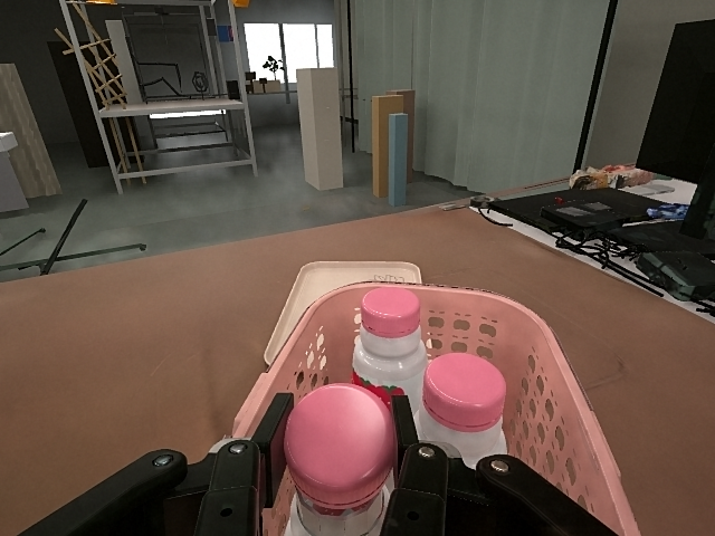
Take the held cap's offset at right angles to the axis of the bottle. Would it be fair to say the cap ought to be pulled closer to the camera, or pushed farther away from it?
pulled
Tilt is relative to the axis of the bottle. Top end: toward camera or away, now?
toward
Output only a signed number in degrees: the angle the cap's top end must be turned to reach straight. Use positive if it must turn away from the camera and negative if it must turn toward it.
14
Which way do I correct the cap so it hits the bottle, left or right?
left
